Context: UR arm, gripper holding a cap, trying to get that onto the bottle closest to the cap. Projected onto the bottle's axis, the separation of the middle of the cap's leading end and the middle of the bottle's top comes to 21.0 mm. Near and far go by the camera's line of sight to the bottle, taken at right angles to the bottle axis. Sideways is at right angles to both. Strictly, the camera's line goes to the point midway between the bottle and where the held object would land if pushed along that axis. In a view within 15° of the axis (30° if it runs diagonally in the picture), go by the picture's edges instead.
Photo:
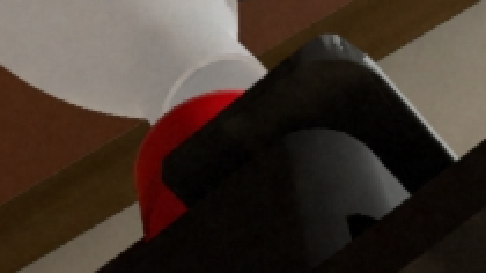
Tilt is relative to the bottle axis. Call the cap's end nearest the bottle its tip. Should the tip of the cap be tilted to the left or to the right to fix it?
The tip should be tilted to the left.
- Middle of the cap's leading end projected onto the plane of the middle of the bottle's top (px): (175, 105)

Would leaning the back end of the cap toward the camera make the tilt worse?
Yes

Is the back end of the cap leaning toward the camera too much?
Yes

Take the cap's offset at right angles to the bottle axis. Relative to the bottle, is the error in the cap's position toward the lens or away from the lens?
Toward the lens
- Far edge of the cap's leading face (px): (267, 221)
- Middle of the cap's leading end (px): (223, 165)
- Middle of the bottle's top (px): (218, 109)
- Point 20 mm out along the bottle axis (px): (266, 164)
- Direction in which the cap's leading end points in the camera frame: [-0.17, -0.44, 0.88]
